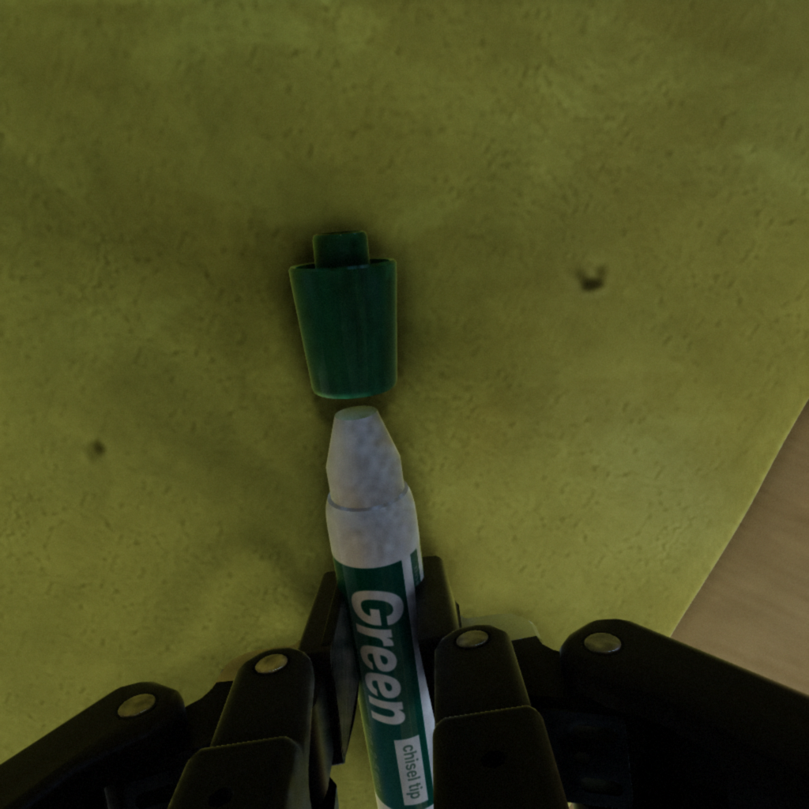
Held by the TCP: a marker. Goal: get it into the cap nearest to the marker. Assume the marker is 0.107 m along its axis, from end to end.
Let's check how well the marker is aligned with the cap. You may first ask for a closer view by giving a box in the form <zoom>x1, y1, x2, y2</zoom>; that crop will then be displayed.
<zoom>170, 280, 490, 600</zoom>
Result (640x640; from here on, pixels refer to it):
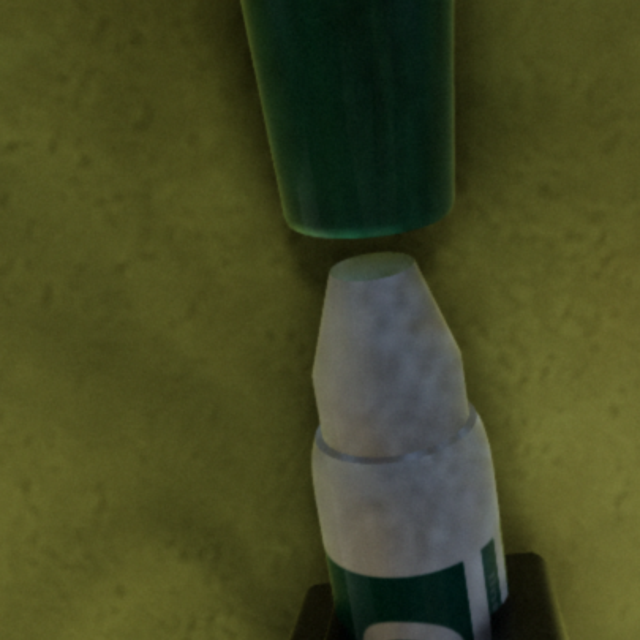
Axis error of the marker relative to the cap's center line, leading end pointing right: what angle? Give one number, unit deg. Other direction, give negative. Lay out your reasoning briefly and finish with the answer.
Leading end at (371, 266)
30 mm back along its center line: (414, 544)
If it were straight, that would be at (400, 546)
The difference has a component of 13.7 px right
At about 9.92 px/mm, that's 13.7 / 9.92 = 1.4 mm
Its rear end leans asin(1.4 / 30) = 3° that way, so its leading end points left
=> -3
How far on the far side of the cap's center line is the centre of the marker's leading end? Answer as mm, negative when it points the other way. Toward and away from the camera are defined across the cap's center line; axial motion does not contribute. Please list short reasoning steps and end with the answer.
Leading end at (371, 266), cap at (370, 213)
Gap along the axis ≈ 4.2 mm
Pushed straight in, it lands at (367, 222)
Its miss has a component of 8.8 px towards the camera
Scale that way ≈ 2.95 px/mm
Offset = 8.8 / 2.95 = 3.0 mm
=> -3.0
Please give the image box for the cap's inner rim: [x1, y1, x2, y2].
[293, 192, 447, 237]
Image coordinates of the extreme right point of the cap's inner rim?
(447, 205)
